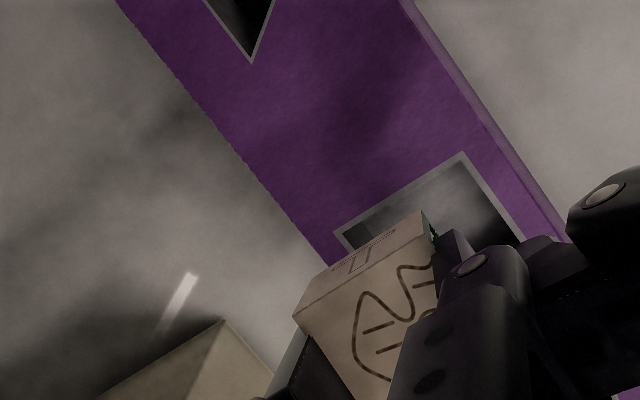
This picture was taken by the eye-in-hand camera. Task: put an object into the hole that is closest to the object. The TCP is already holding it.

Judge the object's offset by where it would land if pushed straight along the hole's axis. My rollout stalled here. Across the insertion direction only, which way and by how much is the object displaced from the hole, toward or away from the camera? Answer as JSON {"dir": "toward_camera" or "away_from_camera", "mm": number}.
{"dir": "away_from_camera", "mm": 3.0}

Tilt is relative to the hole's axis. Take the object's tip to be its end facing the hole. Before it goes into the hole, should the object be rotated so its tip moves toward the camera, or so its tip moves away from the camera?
It should be rotated so its tip moves toward the camera.

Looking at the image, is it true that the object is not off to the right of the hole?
Yes

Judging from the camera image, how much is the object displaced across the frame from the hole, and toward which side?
8.5 mm toward the left

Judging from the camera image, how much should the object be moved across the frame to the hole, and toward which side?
8.5 mm toward the right
